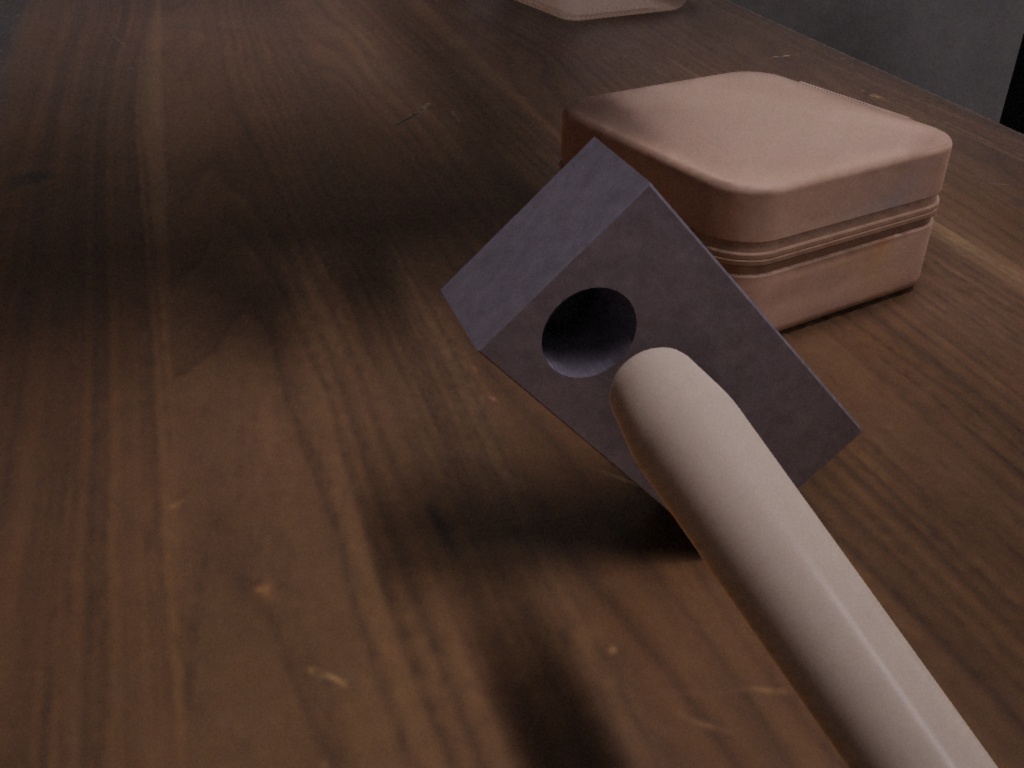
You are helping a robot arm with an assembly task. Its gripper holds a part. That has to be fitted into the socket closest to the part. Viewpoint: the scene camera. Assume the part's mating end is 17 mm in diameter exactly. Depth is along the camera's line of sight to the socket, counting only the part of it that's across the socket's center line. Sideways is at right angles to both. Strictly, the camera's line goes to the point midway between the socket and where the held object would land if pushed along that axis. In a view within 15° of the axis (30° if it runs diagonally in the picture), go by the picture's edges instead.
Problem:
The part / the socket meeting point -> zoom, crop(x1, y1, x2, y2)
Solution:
crop(300, 120, 890, 710)
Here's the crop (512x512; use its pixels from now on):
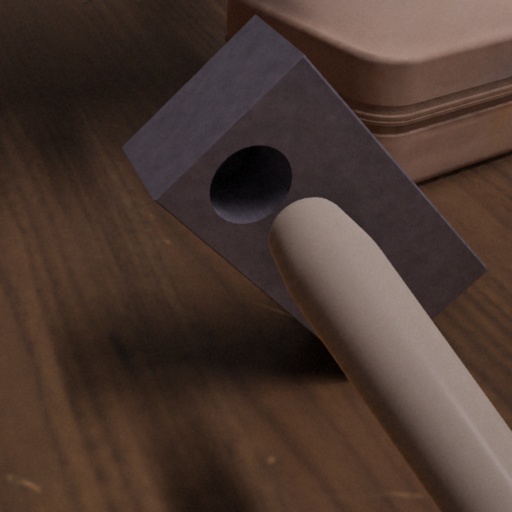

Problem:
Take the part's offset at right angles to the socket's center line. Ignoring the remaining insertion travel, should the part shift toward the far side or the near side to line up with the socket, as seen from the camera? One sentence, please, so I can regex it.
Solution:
It should shift toward the far side.

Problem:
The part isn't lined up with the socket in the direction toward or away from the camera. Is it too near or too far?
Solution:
Too near

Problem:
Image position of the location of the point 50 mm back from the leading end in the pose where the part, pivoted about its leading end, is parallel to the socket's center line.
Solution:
[451, 402]

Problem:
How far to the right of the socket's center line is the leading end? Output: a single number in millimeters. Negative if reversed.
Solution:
2.6

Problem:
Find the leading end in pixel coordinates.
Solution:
[299, 222]

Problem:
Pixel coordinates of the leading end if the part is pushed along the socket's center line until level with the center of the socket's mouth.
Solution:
[252, 166]

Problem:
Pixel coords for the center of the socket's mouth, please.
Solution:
[251, 185]

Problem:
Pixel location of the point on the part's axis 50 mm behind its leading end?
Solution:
[446, 431]

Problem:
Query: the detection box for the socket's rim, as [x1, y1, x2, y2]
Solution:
[209, 145, 292, 223]

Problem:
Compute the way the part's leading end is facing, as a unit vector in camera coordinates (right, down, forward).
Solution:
[-0.33, -0.60, 0.73]
